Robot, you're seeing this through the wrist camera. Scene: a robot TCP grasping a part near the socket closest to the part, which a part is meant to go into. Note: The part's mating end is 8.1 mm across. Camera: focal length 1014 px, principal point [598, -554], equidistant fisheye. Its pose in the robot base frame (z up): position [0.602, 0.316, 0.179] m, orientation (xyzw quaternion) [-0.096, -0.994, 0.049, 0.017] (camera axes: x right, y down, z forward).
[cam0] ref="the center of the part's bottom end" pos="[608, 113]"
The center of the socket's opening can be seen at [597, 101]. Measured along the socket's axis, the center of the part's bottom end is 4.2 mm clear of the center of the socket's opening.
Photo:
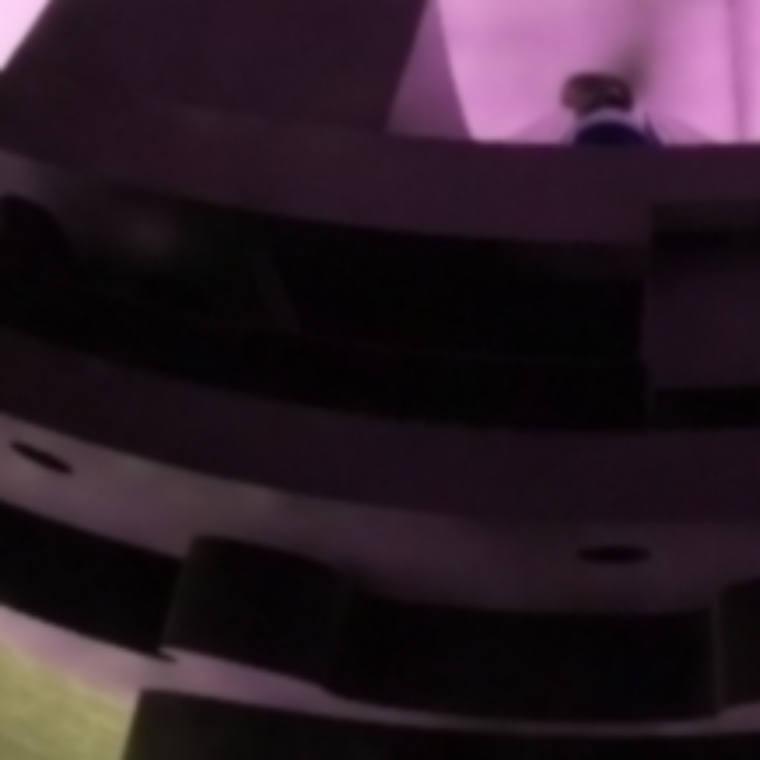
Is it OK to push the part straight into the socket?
Not yet. Tilt the part's rear end 17° away from the viewer, pivoting on its leading end. Shift the part 1.9 mm to the left. Then guide it straight in.
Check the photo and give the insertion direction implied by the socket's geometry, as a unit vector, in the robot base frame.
[0.00, 0.00, -1.00]
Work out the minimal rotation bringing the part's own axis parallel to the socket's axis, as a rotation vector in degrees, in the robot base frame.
[-17, 2, 0]
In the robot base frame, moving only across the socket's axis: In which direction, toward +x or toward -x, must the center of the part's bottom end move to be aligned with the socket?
+x
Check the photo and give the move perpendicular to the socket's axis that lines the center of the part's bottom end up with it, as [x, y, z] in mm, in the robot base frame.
[1.8, -0.6, 0.0]
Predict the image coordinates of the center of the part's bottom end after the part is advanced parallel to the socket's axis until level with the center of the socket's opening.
[607, 102]
